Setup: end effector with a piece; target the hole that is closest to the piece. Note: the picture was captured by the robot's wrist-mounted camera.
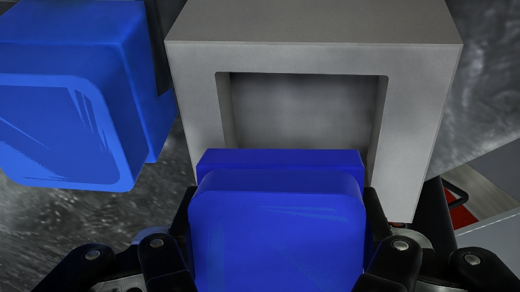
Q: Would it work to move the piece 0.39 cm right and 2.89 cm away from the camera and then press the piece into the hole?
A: Not yet. That move goes the wrong way. Tilt the piece's back end 23 degrees away from the camera, pivoting on its leading end. Shift the piece 0.39 cm right and 2.89 cm towards the camera. Then push it straight in.
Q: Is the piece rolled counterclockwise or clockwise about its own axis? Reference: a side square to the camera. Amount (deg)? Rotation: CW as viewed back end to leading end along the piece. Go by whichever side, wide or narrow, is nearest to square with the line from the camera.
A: counterclockwise, 6 degrees
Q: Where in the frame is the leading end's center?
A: (281, 216)
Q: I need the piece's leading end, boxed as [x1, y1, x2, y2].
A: [205, 148, 359, 280]
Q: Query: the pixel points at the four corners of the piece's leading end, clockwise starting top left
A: (205, 148), (359, 149), (352, 280), (214, 275)
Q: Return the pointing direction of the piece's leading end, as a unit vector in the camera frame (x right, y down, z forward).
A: [0.10, -0.33, 0.94]
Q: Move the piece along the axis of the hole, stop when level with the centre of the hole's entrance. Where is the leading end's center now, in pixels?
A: (285, 184)
